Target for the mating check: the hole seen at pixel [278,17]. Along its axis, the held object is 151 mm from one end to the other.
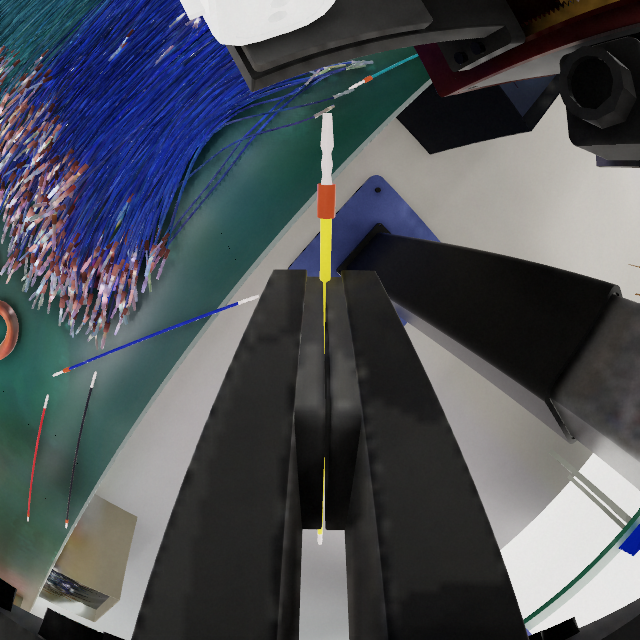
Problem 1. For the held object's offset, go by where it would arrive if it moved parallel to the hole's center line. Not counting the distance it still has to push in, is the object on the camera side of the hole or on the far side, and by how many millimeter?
On the far side, 6.9 mm.
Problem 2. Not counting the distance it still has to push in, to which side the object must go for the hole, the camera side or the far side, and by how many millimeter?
To the camera side, 6.9 mm.
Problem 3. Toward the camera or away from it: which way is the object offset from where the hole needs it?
Away
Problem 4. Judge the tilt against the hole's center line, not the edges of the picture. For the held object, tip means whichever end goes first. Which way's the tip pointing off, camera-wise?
Toward the camera.
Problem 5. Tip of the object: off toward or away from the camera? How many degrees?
Toward, 4.6°
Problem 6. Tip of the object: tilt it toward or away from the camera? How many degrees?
Away, 4.6°
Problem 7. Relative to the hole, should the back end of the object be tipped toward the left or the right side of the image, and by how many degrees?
Toward the right side, 25.5 degrees
